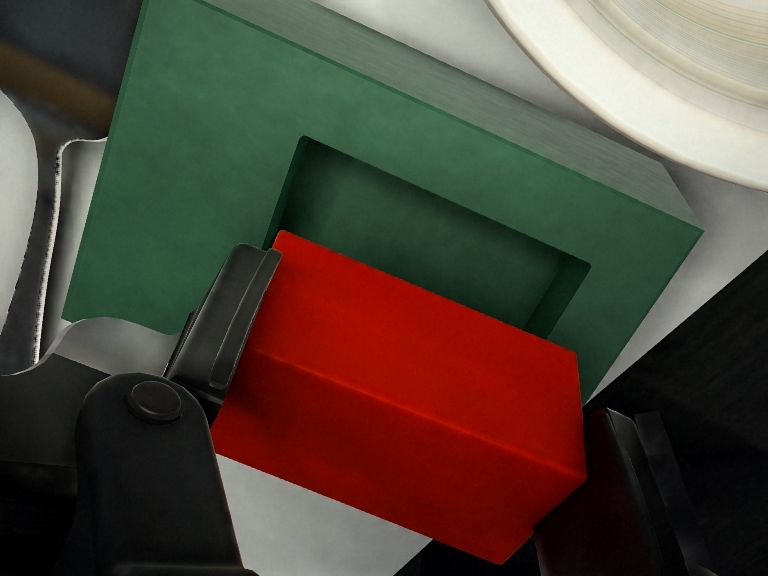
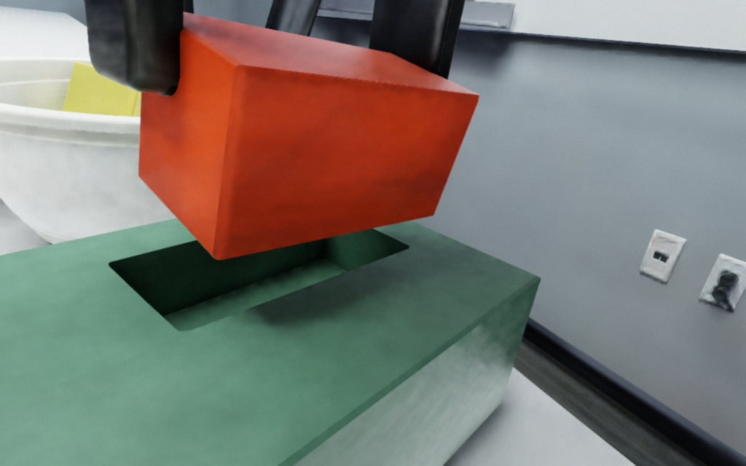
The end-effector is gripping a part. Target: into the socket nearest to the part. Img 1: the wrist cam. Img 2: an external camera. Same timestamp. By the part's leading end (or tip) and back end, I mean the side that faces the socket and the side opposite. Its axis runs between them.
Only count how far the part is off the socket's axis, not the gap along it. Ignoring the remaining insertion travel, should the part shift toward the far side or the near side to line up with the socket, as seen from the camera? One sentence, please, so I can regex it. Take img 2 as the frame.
It should shift toward the far side.

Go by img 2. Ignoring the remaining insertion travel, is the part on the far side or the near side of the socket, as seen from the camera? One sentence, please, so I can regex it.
It is on the near side.

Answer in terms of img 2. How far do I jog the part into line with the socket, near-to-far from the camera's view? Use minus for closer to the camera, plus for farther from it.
+4 mm

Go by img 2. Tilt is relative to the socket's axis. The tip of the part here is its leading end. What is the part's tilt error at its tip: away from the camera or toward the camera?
The tip is off by 7° away from the camera.

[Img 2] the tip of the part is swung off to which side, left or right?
left

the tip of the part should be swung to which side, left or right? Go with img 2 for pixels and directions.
right

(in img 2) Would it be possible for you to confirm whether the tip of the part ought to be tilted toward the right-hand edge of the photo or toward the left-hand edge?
It ought to be tilted toward the right-hand edge.

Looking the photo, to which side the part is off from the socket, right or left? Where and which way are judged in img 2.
Right

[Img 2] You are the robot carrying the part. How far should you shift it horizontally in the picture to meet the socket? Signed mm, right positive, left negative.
-6 mm

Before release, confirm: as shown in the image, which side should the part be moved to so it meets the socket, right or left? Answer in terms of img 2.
Left
